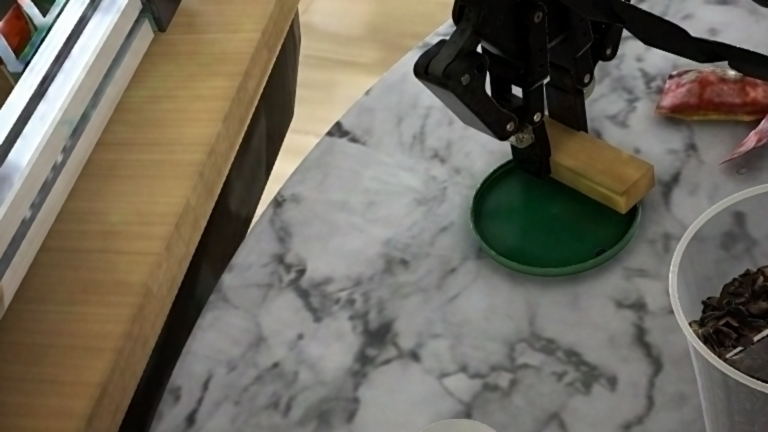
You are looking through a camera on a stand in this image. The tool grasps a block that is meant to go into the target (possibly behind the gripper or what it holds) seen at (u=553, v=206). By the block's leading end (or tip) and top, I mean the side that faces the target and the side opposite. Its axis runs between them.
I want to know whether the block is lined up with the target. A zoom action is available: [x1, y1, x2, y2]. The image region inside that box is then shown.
[408, 10, 768, 370]
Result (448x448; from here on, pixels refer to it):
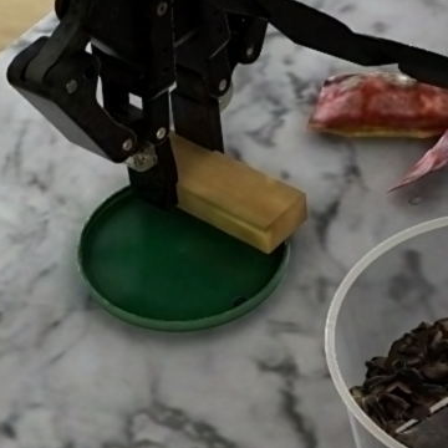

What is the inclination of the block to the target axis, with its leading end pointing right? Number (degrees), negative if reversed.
2.1

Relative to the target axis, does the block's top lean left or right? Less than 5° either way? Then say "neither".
neither

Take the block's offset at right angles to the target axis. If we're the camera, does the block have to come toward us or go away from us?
toward us

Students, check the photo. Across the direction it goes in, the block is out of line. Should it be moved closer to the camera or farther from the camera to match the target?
Closer

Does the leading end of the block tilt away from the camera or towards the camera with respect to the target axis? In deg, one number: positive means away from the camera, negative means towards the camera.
-1.5

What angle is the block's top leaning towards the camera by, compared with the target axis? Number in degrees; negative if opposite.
-1.5
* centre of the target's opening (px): [181, 243]
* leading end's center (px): [216, 200]
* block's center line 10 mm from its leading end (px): [214, 183]
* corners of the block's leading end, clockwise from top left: [130, 183], [169, 151], [308, 218], [268, 255]
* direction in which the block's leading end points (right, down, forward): [0.22, 0.70, 0.68]
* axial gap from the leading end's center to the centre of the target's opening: 2.8 mm
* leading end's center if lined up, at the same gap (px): [180, 239]
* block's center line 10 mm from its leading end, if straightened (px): [215, 183]
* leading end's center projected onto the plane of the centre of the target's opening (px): [217, 205]
